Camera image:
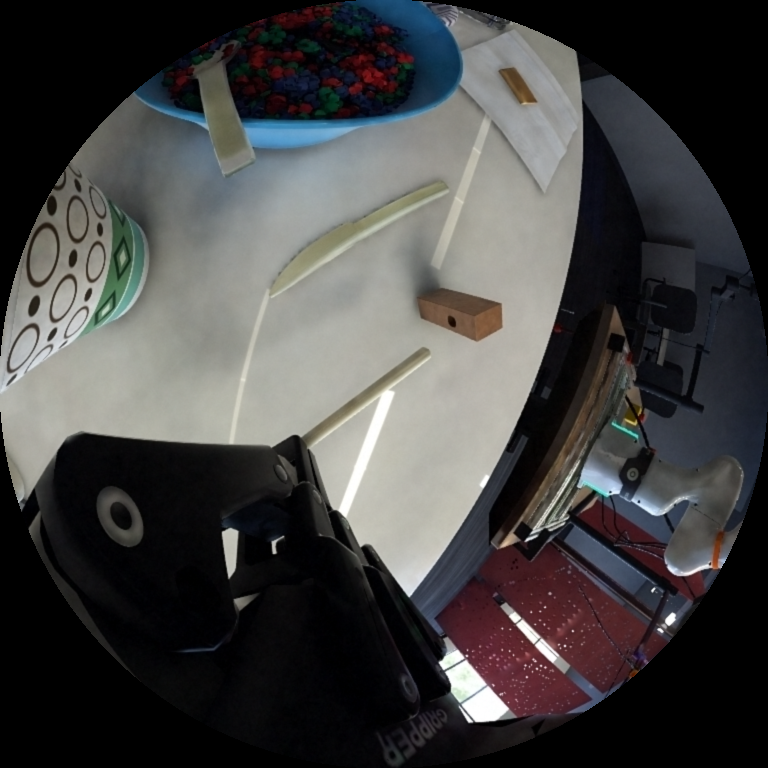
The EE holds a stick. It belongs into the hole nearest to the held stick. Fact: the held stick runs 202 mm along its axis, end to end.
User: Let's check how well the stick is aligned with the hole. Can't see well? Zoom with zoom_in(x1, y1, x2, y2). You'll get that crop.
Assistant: zoom_in(380, 260, 500, 380)
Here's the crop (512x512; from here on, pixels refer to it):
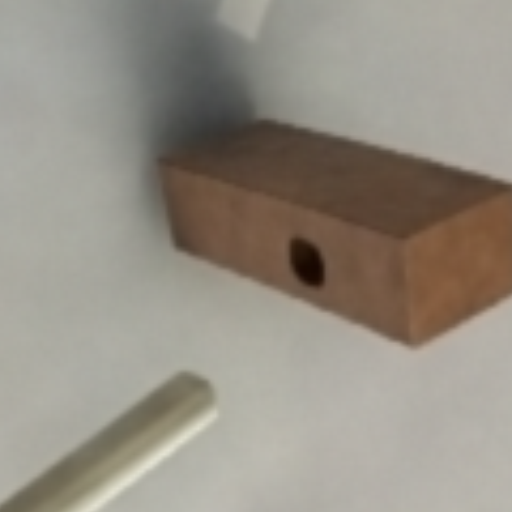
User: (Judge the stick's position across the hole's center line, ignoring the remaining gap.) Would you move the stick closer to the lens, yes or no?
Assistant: No
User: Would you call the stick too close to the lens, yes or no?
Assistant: Yes
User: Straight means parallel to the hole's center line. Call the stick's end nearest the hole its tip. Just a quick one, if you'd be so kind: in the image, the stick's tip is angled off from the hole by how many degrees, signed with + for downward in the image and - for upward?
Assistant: -8°
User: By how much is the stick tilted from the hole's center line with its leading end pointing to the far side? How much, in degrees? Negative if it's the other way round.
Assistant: 4
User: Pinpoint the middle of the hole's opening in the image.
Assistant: (306, 262)
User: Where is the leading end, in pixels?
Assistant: (201, 391)
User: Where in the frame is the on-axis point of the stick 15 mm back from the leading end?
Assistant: (114, 457)
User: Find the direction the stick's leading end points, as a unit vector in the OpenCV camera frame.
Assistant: [0.75, -0.57, 0.32]
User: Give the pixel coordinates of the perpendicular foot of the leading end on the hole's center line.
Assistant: (149, 338)
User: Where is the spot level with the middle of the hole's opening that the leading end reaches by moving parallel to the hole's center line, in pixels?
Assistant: (360, 309)
